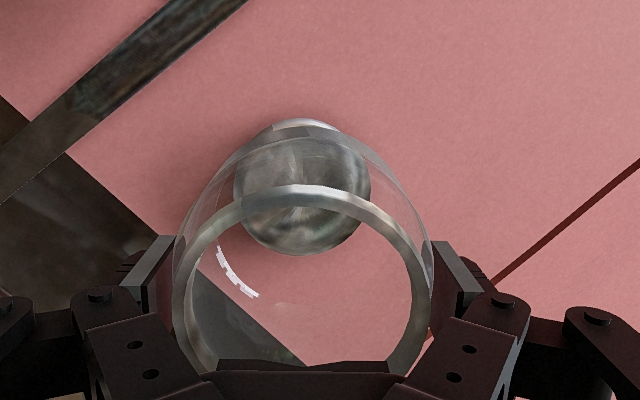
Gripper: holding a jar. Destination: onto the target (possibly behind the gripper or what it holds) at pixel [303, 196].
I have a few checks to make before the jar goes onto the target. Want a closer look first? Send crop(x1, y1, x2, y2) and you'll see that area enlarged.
crop(180, 130, 450, 400)
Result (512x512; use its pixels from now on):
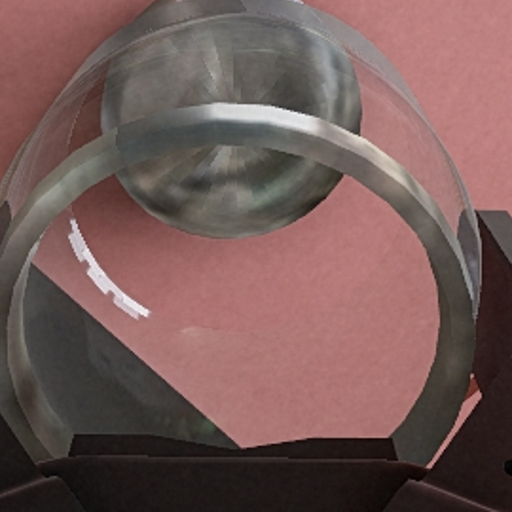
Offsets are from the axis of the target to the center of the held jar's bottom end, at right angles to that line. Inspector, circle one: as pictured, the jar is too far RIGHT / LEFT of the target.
Left
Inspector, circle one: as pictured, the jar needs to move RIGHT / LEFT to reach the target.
Right
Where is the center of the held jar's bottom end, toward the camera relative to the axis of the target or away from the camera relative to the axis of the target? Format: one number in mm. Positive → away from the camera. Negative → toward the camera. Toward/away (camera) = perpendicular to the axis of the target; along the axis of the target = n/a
-8
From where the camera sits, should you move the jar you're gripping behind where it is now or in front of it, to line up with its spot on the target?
Behind
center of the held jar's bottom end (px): (239, 180)
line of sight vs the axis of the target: 19°
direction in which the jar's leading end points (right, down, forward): [-0.01, -0.32, 0.95]
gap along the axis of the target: 57 mm
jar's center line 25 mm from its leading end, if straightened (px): (252, 233)
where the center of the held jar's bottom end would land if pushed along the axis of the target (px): (219, 98)
